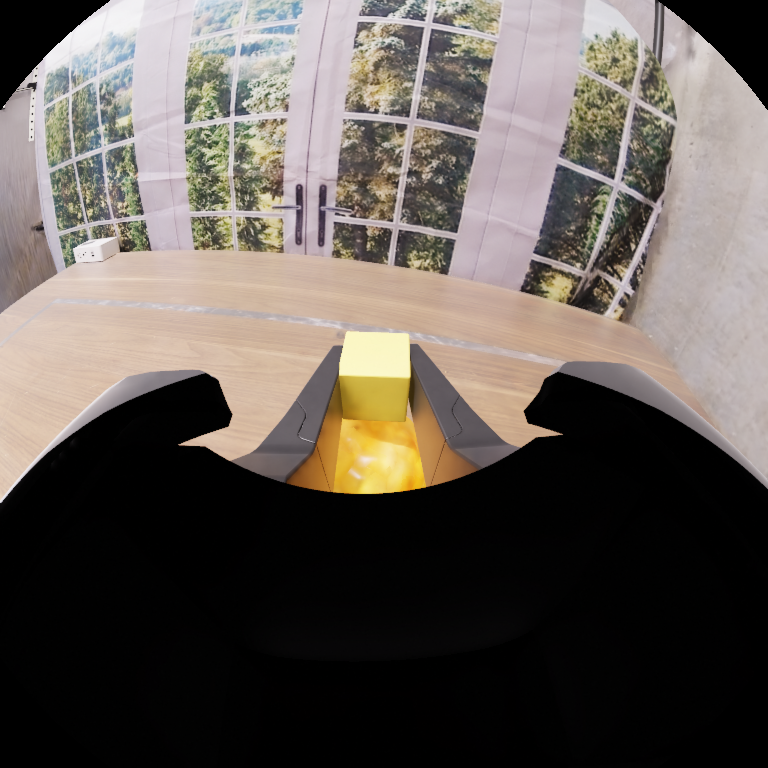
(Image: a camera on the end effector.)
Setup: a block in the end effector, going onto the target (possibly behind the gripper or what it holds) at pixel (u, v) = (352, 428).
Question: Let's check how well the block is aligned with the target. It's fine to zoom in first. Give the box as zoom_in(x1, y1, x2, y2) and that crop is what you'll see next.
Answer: zoom_in(300, 340, 450, 490)
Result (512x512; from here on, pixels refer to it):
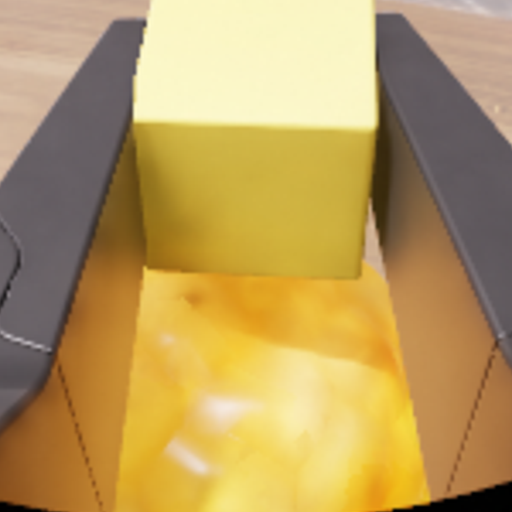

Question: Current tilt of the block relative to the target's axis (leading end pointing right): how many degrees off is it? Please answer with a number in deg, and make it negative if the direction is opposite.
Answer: 5.9

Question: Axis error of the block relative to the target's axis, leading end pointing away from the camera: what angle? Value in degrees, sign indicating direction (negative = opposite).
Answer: 5.8

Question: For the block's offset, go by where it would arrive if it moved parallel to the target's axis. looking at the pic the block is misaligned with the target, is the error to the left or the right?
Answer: to the right

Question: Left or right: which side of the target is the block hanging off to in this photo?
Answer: right

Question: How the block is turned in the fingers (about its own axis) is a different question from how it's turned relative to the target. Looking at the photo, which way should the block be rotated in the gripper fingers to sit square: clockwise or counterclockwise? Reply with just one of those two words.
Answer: counterclockwise

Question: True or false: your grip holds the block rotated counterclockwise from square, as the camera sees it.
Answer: False

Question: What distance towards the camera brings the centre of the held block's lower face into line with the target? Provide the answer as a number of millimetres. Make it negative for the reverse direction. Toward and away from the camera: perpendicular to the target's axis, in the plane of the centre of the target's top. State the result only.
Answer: 8.6

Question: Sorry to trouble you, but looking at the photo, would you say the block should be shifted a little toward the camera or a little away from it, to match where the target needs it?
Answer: toward
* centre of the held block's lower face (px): (259, 198)
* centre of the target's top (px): (179, 301)
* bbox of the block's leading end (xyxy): [145, 123, 361, 283]
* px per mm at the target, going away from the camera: 6.1
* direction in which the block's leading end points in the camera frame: [-0.02, 0.70, 0.71]
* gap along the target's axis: 10.6 mm
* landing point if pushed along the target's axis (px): (250, 259)
